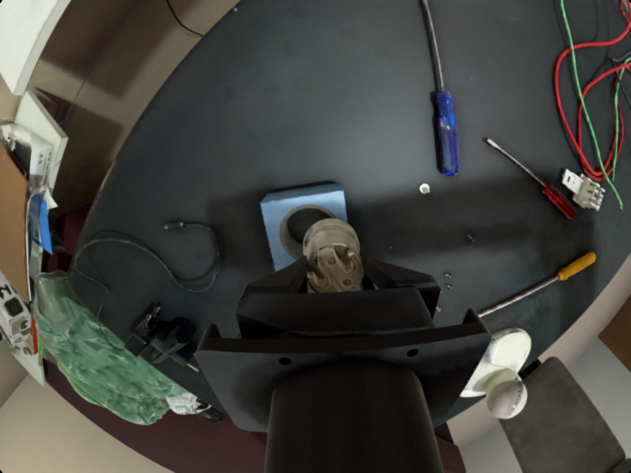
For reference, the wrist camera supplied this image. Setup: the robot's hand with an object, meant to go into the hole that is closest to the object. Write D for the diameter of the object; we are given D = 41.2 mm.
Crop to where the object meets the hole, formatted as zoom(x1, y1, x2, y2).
zoom(220, 160, 400, 340)
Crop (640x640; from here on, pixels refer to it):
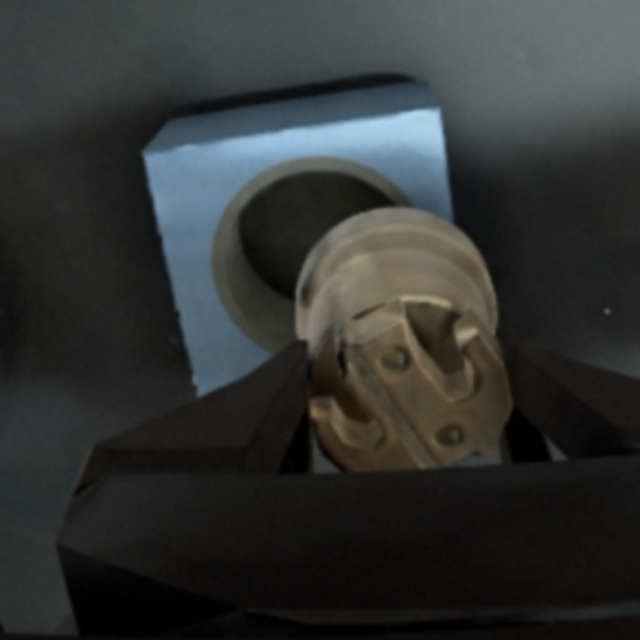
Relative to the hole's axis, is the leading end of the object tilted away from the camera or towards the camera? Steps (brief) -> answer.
Leading end at [394, 298]
30 mm back along its center line: [403, 370]
If it were straight, that would be at [400, 363]
The difference has a component of 6.9 px away from the camera
At about 4.96 px/mm, that's 6.9 / 4.96 = 1.4 mm
Its rear end leans asin(1.4 / 30) = 3° that way, so its leading end points towards the camera
Final answer: towards
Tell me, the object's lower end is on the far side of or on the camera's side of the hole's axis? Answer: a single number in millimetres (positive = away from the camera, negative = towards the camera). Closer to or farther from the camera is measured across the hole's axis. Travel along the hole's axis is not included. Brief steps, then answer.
Leading end at [394, 298], hole at [321, 265]
Gap along the axis ≈ 10.1 mm
Pushed straight in, it lands at [392, 280]
Its miss has a component of 16.1 px away from the camera
Scale that way ≈ 4.29 px/mm
Offset = 16.1 / 4.29 = 3.8 mm
Final answer: 3.8
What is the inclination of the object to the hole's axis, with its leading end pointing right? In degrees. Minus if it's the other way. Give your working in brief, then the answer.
Leading end at [394, 298]
30 mm back along its center line: [403, 370]
If it were straight, that would be at [400, 363]
The difference has a component of 3.0 px right
At about 5.55 px/mm, that's 3.0 / 5.55 = 0.5 mm
Its rear end leans asin(0.5 / 30) = 1° that way, so its leading end points left
Final answer: -1
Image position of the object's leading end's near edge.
[394, 205]
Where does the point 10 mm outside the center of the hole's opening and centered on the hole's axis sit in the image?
[319, 282]
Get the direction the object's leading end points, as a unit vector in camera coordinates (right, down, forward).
[0.00, -0.40, 0.91]
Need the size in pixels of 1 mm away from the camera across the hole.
4.3
